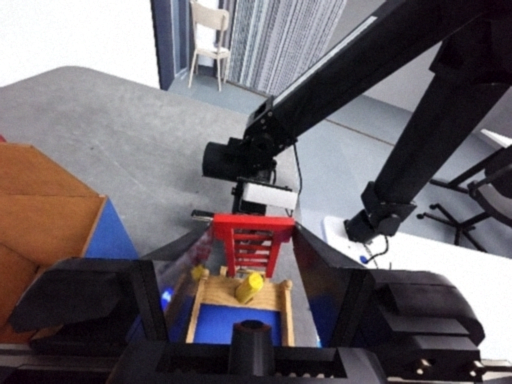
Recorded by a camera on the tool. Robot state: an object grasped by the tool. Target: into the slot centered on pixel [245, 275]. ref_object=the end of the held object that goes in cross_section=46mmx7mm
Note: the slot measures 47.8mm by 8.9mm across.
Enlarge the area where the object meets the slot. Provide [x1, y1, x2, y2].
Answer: [190, 190, 320, 320]
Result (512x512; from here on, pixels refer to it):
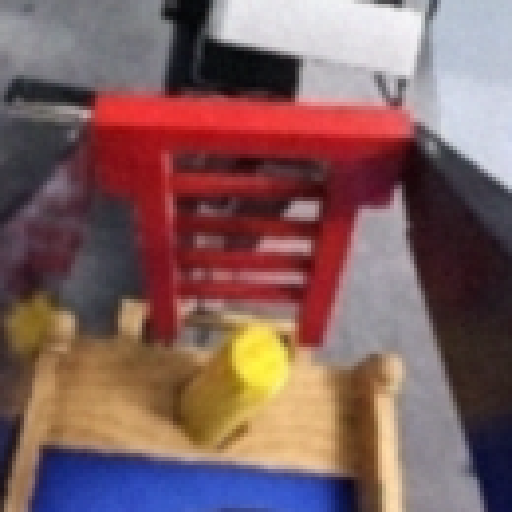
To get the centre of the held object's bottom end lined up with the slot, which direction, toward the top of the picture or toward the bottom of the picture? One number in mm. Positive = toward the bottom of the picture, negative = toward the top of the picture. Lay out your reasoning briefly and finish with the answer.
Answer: Lower end at [237, 336], slot at [216, 335]
Gap along the axis ≈ 26.3 mm
Pushed straight in, it lands at [216, 363]
Its miss has a component of 28.4 px toward the bottom of the picture
Scale that way ≈ 3.44 px/mm
Offset = 28.4 / 3.44 = 8.3 mm
Answer: -8.3
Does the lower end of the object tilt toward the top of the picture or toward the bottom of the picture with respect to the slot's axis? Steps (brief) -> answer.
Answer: Lower end at [237, 336]
50 mm back along its center line: [243, 250]
If it were straight, that would be at [290, 269]
The difference has a component of 16.2 px toward the top of the picture
At about 4.26 px/mm, that's 16.2 / 4.26 = 3.8 mm
Its tail end leans asin(3.8 / 50) = 4° that way, so its lower end points toward the bottom of the picture
Answer: down
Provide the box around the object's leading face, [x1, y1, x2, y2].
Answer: [158, 324, 316, 349]
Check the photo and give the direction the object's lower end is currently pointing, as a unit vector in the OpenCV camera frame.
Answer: [-0.05, 0.72, 0.70]
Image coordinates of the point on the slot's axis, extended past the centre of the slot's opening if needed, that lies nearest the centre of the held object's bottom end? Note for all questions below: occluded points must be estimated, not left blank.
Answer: [237, 306]
